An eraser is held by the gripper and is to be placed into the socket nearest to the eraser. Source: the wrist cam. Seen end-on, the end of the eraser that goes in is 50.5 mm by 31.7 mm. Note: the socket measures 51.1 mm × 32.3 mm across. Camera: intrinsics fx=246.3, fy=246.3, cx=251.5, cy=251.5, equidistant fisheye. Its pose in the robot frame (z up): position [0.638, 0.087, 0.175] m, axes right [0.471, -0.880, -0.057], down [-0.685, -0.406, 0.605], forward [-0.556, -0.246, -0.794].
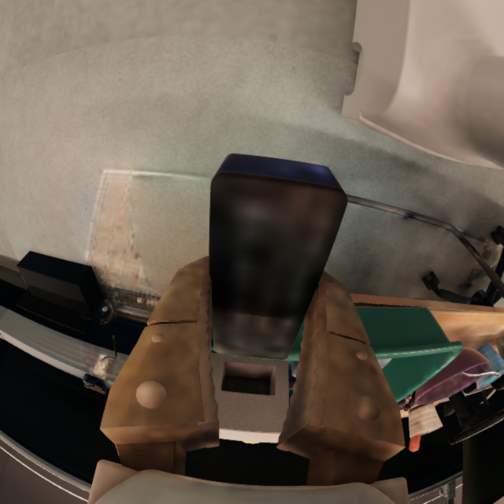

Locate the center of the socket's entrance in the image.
(249, 378)

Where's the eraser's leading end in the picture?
(251, 338)

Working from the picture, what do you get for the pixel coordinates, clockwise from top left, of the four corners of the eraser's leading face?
(221, 317), (284, 324), (285, 361), (215, 353)

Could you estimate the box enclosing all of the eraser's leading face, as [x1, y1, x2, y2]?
[215, 317, 285, 361]

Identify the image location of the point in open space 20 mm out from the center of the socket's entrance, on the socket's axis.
(251, 370)

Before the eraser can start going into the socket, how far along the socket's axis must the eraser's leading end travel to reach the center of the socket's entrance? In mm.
Hard to tell from this far: roughly 67 to 92 mm. A closer look would settle it.

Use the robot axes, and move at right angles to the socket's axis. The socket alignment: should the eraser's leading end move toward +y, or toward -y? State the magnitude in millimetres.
-y, 4.3 mm

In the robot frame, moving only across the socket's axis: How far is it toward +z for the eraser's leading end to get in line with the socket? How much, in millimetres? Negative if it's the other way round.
-1.2

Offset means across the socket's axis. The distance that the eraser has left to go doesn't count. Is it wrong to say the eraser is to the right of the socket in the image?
Yes

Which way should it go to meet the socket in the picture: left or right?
Right

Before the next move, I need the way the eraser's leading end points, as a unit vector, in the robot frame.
[-0.92, -0.38, -0.01]

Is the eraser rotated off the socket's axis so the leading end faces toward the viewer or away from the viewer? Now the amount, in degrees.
0°

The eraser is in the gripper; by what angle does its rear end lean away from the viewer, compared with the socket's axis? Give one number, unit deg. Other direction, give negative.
0

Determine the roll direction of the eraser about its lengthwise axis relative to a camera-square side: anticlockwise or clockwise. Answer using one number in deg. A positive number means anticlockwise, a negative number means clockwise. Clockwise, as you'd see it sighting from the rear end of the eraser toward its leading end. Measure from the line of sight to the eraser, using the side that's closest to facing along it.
5

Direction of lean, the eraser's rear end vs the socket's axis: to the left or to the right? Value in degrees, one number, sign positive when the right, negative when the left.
0
